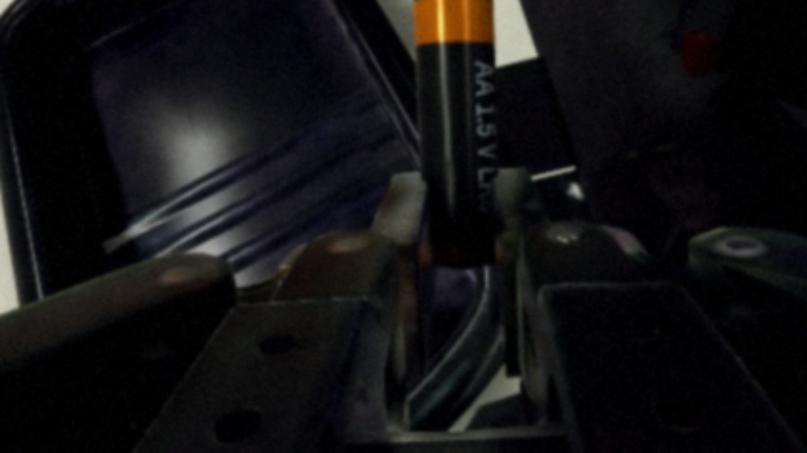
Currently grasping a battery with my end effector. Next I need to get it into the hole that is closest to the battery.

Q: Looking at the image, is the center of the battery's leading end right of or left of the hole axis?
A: Left
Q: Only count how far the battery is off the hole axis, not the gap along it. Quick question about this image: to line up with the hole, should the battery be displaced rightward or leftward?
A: It should be displaced rightward.
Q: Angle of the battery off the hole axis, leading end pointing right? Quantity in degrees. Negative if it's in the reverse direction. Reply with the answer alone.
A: -16
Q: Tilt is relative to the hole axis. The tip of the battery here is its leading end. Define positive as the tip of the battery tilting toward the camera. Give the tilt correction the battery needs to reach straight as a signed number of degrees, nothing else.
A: -2
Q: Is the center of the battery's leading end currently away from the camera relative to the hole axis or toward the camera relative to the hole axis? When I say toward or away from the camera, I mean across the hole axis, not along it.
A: Away
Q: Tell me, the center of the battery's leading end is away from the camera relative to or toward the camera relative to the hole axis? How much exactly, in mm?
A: Away, 2.2 mm
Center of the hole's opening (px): (525, 426)
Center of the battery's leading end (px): (462, 267)
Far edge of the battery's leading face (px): (460, 259)
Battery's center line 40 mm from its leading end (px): (458, 49)
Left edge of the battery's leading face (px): (426, 268)
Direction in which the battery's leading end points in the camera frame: [0.02, 1.00, 0.09]
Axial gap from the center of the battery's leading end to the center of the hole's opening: 32.6 mm
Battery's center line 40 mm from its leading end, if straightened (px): (395, 58)
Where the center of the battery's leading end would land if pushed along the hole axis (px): (513, 423)
